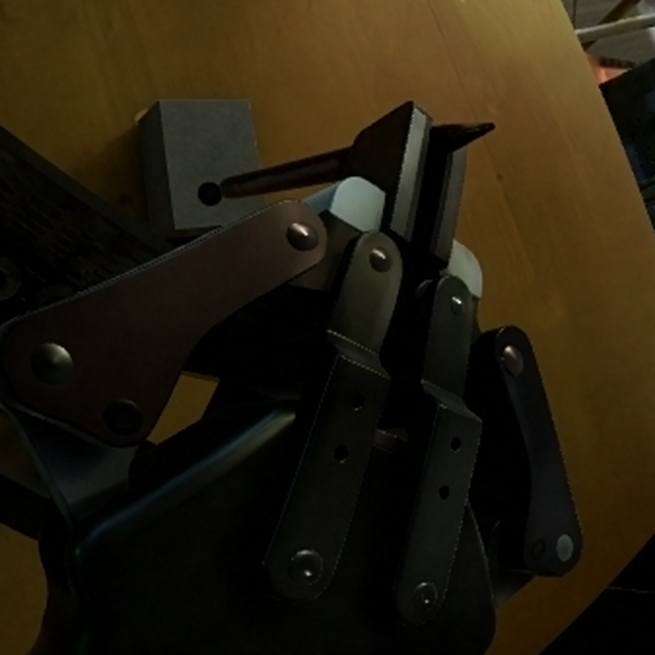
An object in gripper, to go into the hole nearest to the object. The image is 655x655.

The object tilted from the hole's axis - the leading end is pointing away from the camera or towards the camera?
Away
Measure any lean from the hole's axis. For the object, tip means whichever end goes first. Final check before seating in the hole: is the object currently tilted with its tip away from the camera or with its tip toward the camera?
It is tilted with its tip 2° away from the camera.
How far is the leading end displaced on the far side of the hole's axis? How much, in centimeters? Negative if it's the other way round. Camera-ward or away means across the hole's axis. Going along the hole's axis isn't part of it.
-0.4
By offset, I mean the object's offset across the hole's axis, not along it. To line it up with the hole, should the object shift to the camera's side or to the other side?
the other side
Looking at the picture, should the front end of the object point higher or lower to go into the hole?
lower
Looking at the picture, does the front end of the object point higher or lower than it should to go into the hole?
higher
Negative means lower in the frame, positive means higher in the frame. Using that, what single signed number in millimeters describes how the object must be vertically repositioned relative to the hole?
+1 mm
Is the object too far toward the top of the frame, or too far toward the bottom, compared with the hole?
Too far toward the bottom
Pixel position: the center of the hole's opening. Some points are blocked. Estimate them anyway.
[210, 193]
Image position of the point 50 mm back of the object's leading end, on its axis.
[294, 175]
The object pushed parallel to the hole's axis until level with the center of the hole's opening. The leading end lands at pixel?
[203, 201]
